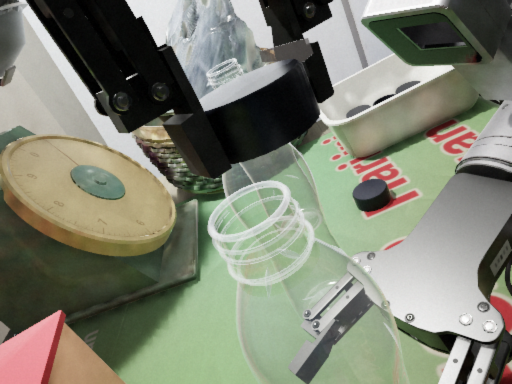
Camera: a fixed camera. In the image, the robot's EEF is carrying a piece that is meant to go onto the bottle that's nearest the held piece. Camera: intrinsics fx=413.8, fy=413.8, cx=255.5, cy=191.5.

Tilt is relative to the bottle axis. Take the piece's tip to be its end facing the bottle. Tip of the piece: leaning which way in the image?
Left
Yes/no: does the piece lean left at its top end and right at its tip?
no
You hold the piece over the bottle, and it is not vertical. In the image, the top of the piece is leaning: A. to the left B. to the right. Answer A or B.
B
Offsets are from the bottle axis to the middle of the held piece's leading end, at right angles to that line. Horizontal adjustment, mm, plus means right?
-17.7 mm
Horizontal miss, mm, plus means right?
17.7 mm
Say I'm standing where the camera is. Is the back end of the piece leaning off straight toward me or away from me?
Away
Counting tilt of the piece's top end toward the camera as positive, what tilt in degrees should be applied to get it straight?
4°
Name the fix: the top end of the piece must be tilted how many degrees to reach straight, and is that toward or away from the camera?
4 degrees toward the camera
